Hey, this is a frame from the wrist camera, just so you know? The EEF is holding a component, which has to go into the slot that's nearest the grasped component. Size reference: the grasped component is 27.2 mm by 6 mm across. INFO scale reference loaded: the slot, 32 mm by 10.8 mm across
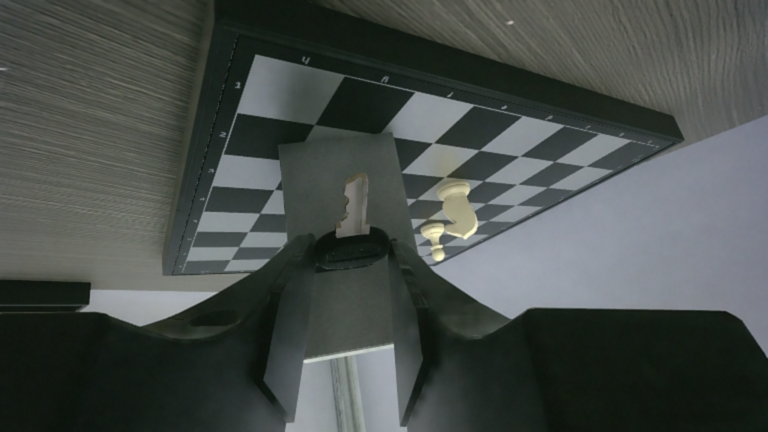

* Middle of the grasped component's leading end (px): x=352, y=262
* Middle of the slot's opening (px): x=342, y=257
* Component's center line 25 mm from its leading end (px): x=352, y=237
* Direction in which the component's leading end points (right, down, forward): [-0.08, 0.43, 0.90]
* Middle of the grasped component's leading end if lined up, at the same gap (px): x=340, y=239
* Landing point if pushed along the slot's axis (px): x=352, y=277
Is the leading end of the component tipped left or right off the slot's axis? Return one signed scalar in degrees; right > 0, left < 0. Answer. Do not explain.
0
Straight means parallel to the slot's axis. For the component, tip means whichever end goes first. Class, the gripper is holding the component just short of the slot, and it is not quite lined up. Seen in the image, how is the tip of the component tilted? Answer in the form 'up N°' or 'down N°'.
down 4°
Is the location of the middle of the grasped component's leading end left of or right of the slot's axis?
Right
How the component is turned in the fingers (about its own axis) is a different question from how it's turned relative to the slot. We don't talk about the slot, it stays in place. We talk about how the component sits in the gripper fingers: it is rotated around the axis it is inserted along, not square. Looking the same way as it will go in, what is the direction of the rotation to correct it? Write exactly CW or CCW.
CW
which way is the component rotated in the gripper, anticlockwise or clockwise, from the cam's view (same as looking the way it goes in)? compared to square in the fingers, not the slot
anticlockwise
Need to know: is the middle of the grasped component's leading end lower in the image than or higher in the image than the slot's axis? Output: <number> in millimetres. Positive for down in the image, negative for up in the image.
9.2
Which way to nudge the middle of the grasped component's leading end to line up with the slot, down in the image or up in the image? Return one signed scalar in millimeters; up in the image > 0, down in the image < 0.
9.2
